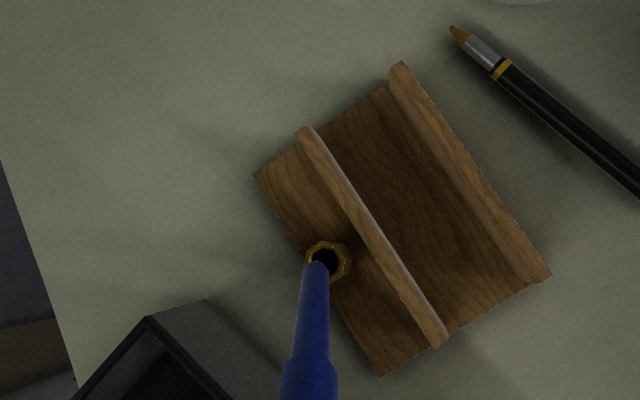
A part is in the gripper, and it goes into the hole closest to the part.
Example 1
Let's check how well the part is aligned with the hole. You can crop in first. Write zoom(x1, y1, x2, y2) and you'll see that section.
zoom(290, 210, 390, 310)
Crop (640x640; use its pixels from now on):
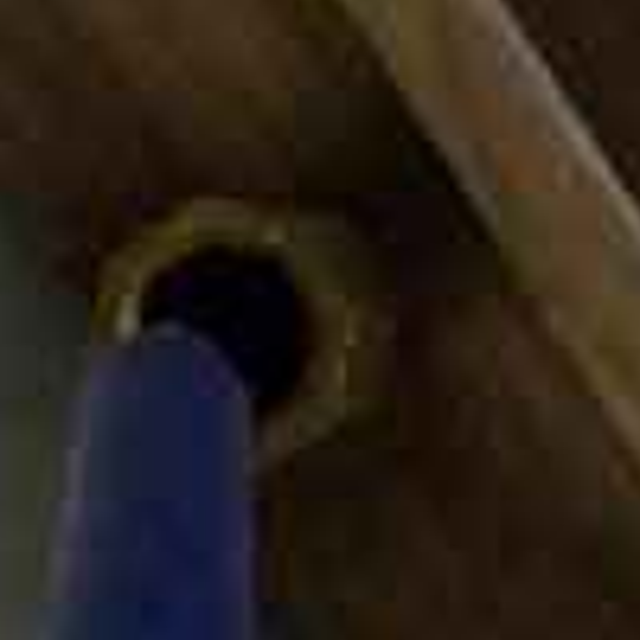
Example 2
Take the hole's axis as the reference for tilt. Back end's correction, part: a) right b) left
b
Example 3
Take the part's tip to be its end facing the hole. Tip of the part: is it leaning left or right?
Left.
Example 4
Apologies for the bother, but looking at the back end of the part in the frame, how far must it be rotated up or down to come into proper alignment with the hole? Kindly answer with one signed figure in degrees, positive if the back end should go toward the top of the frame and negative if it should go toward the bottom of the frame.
+14°
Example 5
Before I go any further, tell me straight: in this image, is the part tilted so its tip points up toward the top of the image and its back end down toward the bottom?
Yes
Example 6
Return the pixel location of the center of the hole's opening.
(220, 336)
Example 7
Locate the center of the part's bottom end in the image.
(167, 338)
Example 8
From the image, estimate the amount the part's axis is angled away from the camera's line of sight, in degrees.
17
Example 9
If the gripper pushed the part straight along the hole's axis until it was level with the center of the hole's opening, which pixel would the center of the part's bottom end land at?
(169, 338)
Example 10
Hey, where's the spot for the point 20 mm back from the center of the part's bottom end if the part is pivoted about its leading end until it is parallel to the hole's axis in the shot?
(113, 351)
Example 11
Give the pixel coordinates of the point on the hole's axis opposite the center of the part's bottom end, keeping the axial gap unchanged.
(218, 337)
